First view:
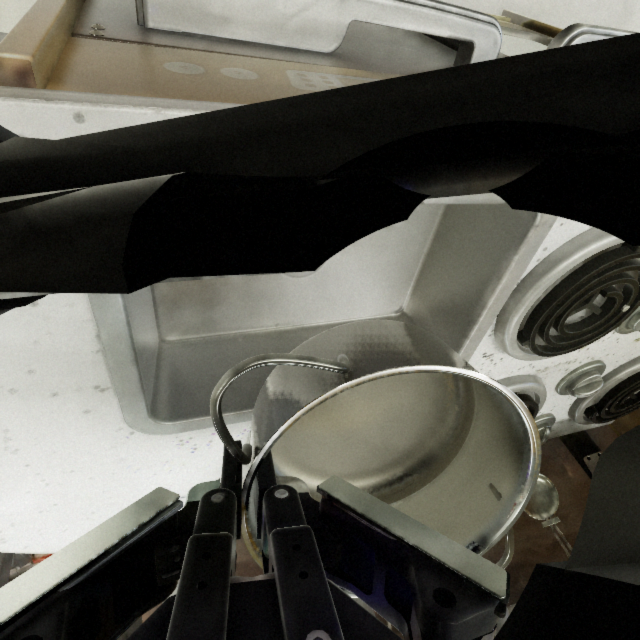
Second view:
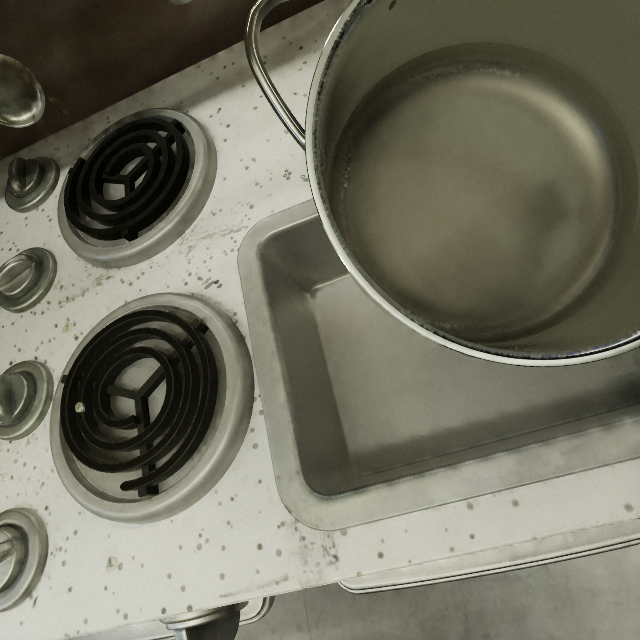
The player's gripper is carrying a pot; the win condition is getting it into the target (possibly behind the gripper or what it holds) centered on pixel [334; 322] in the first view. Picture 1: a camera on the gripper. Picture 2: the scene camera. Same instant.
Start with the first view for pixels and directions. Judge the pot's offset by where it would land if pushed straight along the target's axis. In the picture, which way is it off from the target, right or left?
left

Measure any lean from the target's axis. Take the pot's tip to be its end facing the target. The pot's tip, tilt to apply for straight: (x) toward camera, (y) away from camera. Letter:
x

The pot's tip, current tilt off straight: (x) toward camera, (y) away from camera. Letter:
y

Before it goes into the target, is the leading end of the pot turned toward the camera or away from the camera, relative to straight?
away

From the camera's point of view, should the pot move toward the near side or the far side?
Toward the near side.
